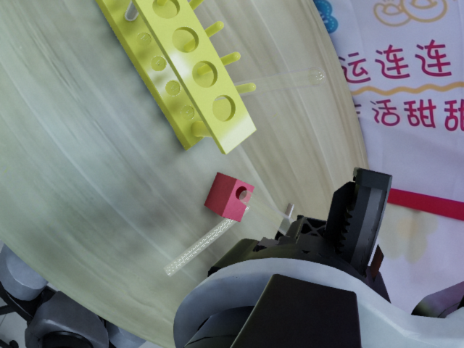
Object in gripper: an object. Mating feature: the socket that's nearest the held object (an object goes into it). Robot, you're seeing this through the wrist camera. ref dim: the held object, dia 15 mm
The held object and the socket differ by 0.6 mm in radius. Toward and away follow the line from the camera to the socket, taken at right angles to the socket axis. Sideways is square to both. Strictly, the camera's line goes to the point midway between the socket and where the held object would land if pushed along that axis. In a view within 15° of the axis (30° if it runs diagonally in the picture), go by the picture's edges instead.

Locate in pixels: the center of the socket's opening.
(241, 193)
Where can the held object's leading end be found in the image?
(245, 196)
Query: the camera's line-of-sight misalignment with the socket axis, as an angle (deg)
38°
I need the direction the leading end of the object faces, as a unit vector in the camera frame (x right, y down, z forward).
[-0.31, -0.17, 0.94]
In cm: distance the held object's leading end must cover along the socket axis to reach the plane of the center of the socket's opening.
1.07 cm
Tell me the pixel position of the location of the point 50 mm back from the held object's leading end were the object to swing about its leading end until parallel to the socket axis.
(276, 210)
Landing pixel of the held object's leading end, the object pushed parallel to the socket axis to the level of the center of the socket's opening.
(240, 194)
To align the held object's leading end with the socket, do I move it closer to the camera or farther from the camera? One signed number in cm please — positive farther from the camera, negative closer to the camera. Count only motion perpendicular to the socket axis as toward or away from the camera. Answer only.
0.09
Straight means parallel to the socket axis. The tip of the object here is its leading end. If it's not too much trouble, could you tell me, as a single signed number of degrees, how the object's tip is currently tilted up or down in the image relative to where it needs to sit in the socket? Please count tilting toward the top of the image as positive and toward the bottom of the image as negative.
+5°
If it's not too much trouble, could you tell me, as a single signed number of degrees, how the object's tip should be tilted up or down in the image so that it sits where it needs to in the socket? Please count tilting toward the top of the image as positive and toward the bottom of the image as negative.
-5°
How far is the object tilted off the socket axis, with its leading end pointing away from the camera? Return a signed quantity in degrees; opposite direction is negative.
14
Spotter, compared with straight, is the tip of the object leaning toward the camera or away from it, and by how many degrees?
Away from the camera, 14°
